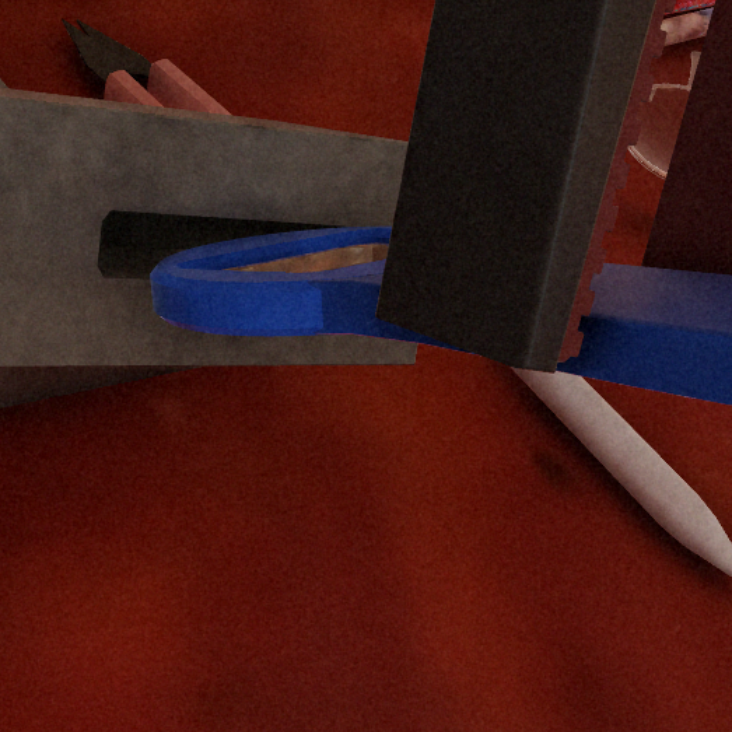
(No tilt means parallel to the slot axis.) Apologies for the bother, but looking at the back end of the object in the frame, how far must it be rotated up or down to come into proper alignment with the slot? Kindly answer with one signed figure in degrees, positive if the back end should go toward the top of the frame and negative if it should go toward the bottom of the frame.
-6°
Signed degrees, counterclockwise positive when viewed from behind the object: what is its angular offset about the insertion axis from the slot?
+11
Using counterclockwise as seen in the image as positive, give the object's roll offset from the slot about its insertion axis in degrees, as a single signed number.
11
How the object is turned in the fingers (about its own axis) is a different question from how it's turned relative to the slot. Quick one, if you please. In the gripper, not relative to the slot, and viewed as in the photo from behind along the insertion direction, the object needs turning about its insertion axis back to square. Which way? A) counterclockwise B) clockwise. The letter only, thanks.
B
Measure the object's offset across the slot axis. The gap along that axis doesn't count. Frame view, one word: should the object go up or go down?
up
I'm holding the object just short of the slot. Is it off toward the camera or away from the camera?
It's off toward the camera.
